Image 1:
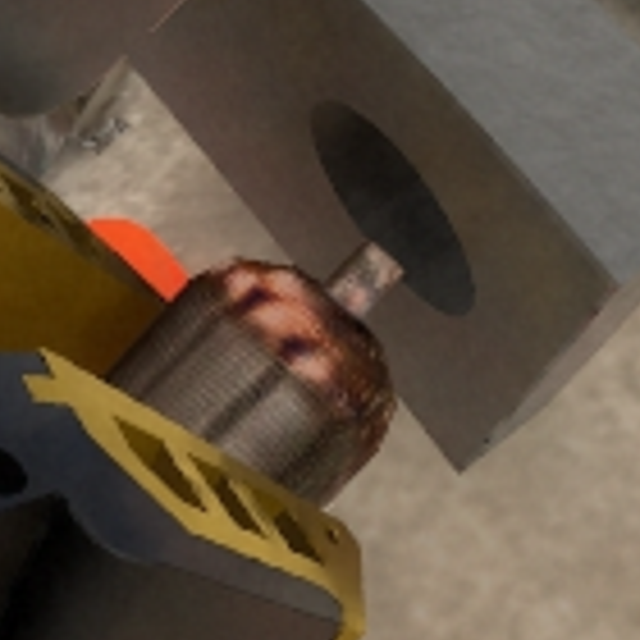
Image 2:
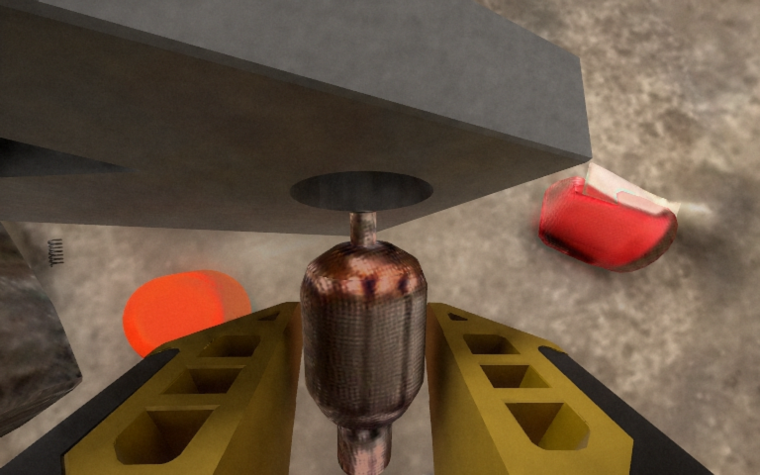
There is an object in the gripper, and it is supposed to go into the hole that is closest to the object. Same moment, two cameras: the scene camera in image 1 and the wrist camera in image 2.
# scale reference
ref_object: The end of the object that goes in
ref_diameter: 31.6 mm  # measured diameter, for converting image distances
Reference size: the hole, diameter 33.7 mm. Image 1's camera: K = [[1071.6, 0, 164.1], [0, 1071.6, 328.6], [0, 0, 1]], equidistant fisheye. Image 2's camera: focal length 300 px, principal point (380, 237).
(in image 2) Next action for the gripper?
Tilt the object's rear end 20.0° nearer to the camera, pivoting on its leading end. Move the object 6.7 mm nearer to the camera. Then guide it straight in.
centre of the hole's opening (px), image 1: (389, 209)
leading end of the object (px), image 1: (385, 253)
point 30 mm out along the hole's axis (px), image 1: (199, 343)
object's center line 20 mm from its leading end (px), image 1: (284, 362)
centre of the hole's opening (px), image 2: (362, 195)
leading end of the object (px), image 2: (363, 211)
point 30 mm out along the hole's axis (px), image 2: (364, 323)
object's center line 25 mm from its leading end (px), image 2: (363, 300)
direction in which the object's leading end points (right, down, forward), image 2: [0.01, -0.98, -0.21]
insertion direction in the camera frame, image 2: [-0.03, -0.99, 0.14]
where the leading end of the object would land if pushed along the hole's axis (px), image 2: (362, 202)
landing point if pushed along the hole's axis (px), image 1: (399, 244)
